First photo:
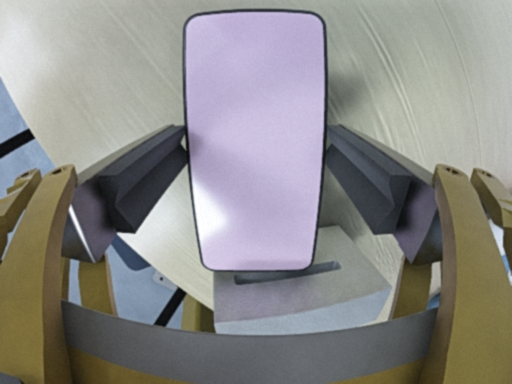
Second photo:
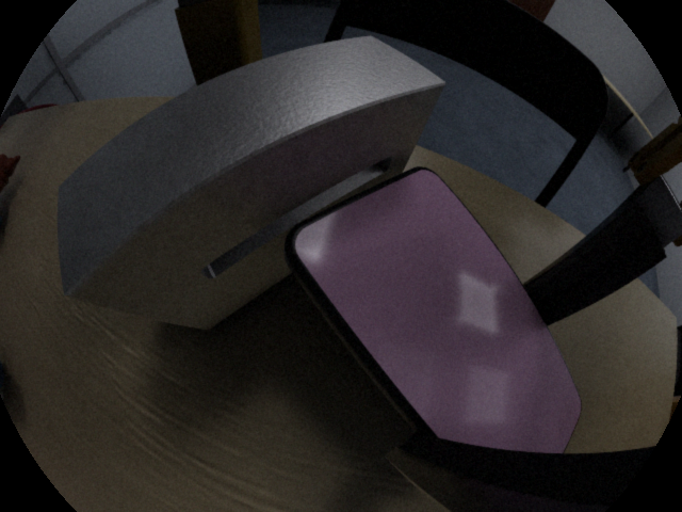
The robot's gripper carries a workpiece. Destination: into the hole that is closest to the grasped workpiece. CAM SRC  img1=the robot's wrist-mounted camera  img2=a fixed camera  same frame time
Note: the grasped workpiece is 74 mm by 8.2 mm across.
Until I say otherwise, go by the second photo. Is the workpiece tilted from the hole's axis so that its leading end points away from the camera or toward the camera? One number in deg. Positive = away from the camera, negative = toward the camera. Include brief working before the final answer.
If it were straight, the workpiece would be seen about 71° from end-on
It's seen about 71° from end-on
Its tail end leans 71 - 71 = 0°
Final answer: 0
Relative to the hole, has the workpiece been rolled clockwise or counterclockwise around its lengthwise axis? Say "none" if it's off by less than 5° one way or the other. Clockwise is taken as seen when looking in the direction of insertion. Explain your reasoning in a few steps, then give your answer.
Across its leading end, its midline runs from (284, 234) to (417, 168)
Matched to the hole, that would run from (284, 241) to (422, 160)
So it's rolled about 9° clockwise
Final answer: Clockwise
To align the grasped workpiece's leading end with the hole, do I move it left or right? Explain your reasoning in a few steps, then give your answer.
Leading end at (363, 193), hole at (306, 210)
Gap along the axis ≈ 3.9 mm
Pushed straight in, it lands at (356, 186)
Its miss has a component of 54.5 px right
Scale that way ≈ 2.93 px/mm
Offset = 54.5 / 2.93 = 18.6 mm
Final answer: Left
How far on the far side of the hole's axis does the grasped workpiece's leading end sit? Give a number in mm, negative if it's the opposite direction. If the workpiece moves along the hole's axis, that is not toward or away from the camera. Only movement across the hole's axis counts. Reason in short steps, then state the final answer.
The second photo: leading end at (363, 193), hole at (306, 210)
The first photo: leading end at (257, 269), hole at (290, 273)
Let g be the gap along the axis, d the offset away from the second photo's camera, and s the offset to the right in the second photo
s ≈ 18.6 mm
In the second photo it looks 7.7 mm out along the axis: 0.91 g + 0.42 d - 0.05 s = 7.7
In the first photo it looks -22.0 mm across the axis (right is positive): -0.69 d - 0.73 s = -22.0
Solving: g = 3.9 mm, d = 12.2 mm
Final answer: 12.2
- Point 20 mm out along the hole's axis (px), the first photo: (292, 250)
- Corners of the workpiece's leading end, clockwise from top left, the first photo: (209, 265), (305, 264), (307, 272), (207, 272)
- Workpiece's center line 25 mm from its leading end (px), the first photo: (256, 238)
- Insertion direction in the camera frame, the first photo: [0.01, 0.93, 0.37]
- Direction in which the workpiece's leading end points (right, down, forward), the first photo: [0.01, 0.94, 0.35]
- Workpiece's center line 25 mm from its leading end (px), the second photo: (408, 247)
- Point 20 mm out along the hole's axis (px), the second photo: (343, 258)
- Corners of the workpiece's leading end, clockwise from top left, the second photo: (284, 228), (421, 162), (413, 174), (283, 240)
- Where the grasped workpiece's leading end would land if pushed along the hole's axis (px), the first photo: (257, 273)
